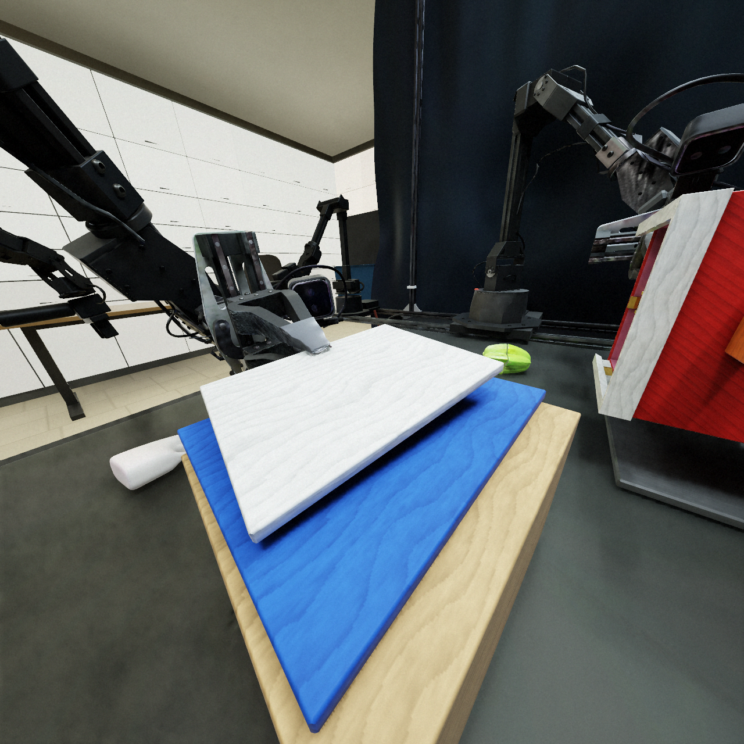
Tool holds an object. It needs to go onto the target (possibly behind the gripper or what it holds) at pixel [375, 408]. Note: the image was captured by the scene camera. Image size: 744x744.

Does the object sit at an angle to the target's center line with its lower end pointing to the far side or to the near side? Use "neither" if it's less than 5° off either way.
far side
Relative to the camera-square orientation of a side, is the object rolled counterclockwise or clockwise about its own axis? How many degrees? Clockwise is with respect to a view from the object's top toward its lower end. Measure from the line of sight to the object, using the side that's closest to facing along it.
31.3° counterclockwise
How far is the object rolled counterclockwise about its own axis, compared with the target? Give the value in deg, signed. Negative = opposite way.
-6.8
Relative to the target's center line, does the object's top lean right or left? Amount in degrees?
1.5° left
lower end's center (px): (353,383)
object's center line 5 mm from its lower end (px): (352,375)
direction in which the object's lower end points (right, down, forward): [0.07, 0.87, 0.50]
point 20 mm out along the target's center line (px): (373,375)
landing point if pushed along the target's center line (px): (355,406)
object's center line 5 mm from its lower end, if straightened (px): (352,375)
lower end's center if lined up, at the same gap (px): (373,384)
